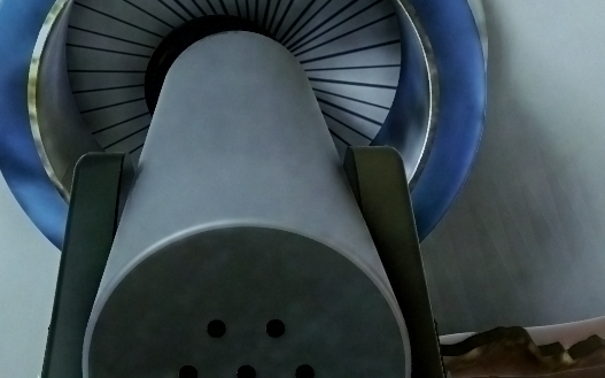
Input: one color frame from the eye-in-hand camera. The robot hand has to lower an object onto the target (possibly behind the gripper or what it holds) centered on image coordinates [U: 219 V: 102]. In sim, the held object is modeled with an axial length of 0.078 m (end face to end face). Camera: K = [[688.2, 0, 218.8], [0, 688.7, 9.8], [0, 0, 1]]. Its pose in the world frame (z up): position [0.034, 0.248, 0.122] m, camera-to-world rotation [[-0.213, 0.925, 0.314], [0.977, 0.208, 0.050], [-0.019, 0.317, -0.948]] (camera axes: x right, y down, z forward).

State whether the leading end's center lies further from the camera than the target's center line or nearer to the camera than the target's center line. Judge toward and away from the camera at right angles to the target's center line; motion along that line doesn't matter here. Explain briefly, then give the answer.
Leading end at (236, 105), target at (219, 102)
Gap along the axis ≈ 3.2 mm
Pushed straight on, it lands at (236, 98)
Its miss has a component of 4.6 px nearer to the camera
Scale that way ≈ 4.31 px/mm
Offset = 4.6 / 4.31 = 1.1 mm
Answer: nearer
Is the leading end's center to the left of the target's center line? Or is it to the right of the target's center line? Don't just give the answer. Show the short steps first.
Leading end at (236, 105), target at (219, 102)
Gap along the axis ≈ 3.2 mm
Pushed straight on, it lands at (236, 98)
Its miss has a component of 16.9 px to the right
Scale that way ≈ 4.75 px/mm
Offset = 16.9 / 4.75 = 3.6 mm
Answer: right
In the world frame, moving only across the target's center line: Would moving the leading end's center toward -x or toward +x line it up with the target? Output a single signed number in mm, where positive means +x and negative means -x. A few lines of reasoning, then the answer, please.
Move to the right ≈ -3.6 mm, along [-0.20, 0.98, 0.00]
Move further from the camera ≈ 1.1 mm, along [0.98, 0.20, 0.00]
x: -3.6 × -0.2 + 1.1 × 0.98 = 1.8 mm
Answer: 1.8
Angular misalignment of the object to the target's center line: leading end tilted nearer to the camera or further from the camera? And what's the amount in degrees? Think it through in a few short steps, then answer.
If it were straight, the object would be seen about 26° from end-on
It's seen about 19° from end-on
Its rear end leans 26 - 19 = 7° nearer to the camera, so its leading end points further from the camera
Answer: 7° further
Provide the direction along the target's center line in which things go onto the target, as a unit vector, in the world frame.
[0.00, 0.00, -1.00]
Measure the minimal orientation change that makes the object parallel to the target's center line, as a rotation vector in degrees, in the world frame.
[-1, 8, 0]
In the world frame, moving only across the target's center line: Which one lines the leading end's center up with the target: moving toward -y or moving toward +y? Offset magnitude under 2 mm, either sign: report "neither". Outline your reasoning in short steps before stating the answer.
Move to the right ≈ -3.6 mm, along [-0.20, 0.98, 0.00]
Move further from the camera ≈ 1.1 mm, along [0.98, 0.20, 0.00]
y: -3.6 × 0.98 + 1.1 × 0.2 = -3.3 mm
Answer: -y
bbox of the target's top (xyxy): [149, 37, 288, 163]
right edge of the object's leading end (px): (312, 106)
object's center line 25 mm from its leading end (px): (238, 152)
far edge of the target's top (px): (218, 164)
